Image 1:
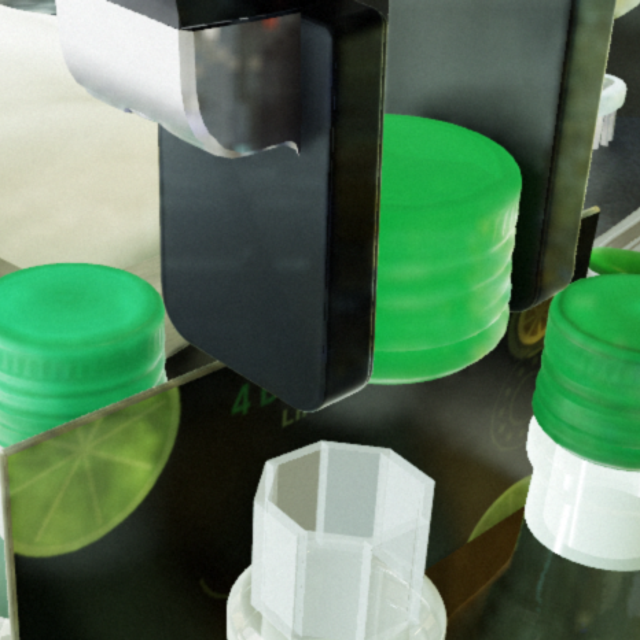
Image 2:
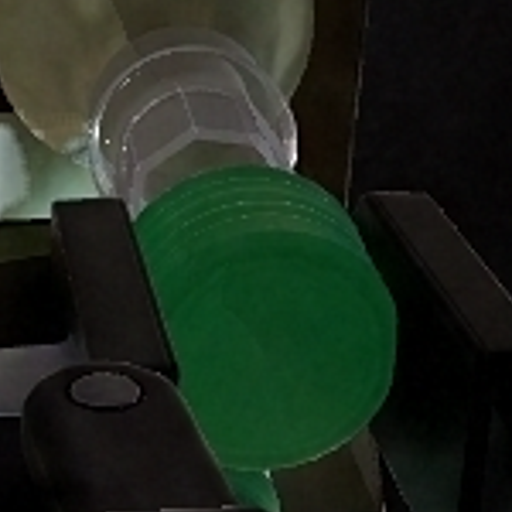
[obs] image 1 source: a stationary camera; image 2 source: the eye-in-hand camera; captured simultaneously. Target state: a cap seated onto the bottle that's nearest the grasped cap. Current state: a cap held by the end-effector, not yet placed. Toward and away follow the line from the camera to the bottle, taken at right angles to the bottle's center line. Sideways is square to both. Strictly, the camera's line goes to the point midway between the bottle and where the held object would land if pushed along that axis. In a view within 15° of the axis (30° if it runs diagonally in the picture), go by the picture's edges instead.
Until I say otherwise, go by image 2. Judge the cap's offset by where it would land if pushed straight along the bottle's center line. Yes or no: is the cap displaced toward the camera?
Yes

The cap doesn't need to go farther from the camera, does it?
Yes, it does.
